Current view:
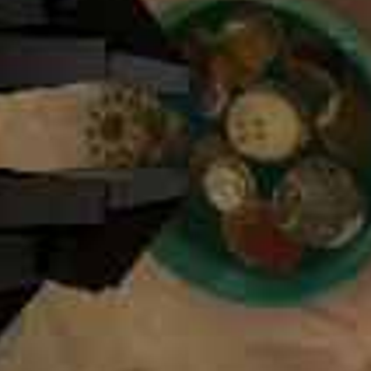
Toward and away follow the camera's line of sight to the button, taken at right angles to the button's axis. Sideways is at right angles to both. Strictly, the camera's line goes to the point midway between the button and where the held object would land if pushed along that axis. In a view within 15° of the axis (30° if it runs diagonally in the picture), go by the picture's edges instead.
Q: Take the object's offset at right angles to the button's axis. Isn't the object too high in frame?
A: Yes
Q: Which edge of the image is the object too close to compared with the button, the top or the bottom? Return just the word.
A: top
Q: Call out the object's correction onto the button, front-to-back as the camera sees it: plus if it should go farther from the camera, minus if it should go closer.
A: +2.3 mm
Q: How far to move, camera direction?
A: 2.3 mm away from the camera.
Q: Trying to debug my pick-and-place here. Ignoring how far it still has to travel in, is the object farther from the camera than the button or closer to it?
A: Closer
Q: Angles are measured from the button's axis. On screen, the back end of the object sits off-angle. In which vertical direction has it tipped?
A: Up
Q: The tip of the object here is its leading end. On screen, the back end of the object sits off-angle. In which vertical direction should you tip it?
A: Down
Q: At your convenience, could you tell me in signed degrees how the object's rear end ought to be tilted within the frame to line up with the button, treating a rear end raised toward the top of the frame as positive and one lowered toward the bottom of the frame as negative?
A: -14°
